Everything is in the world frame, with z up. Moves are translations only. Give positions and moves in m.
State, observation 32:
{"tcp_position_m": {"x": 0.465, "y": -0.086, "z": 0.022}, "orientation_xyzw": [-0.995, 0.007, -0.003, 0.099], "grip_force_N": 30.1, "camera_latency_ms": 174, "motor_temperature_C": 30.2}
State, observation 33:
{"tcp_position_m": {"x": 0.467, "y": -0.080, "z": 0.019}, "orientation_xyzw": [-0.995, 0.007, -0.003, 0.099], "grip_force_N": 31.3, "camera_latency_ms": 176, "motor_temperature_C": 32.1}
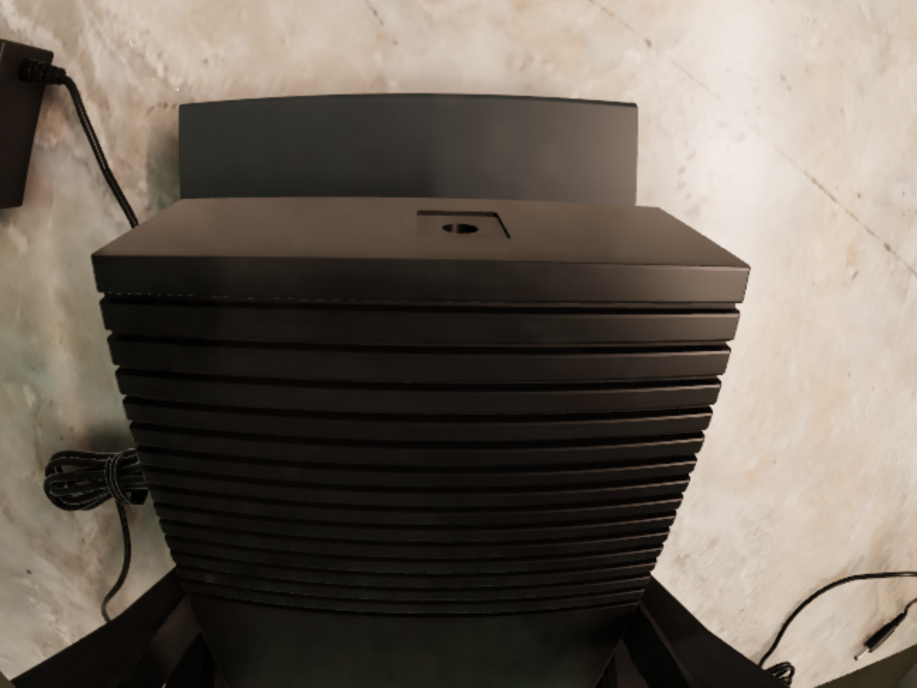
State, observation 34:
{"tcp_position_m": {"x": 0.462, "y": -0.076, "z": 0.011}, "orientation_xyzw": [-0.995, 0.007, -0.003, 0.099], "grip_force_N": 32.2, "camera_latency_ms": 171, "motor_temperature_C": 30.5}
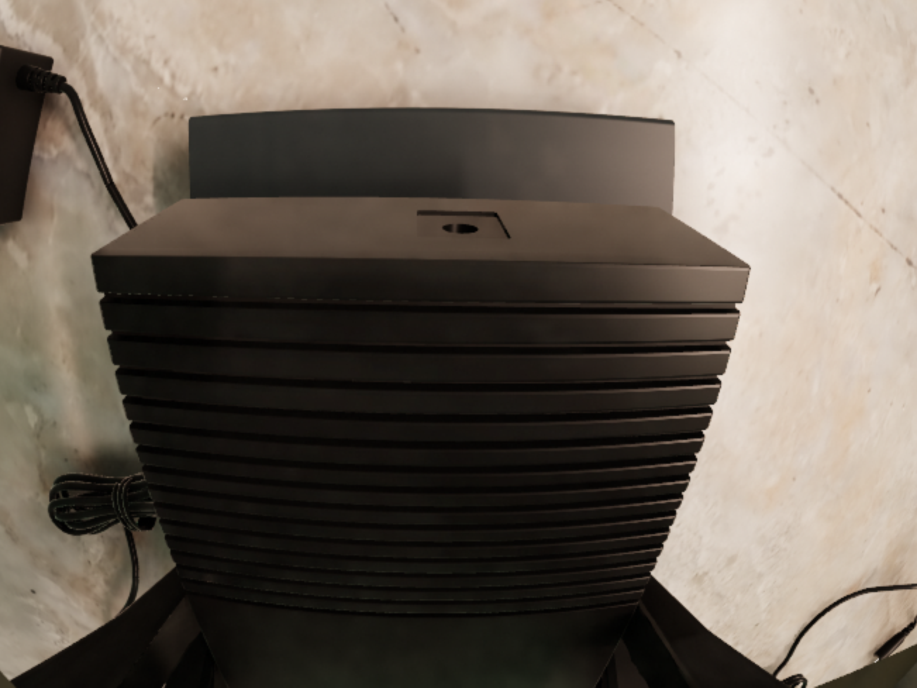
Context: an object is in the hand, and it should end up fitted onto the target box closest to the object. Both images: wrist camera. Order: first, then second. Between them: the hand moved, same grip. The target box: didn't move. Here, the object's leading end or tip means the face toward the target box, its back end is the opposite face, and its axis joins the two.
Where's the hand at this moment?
{"x": 0.462, "y": -0.076, "z": 0.011}
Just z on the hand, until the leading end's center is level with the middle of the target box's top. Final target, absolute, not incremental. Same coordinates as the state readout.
{"x": 0.462, "y": -0.076, "z": -0.011}
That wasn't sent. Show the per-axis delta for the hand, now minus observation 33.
{"x": -0.005, "y": 0.004, "z": -0.008}
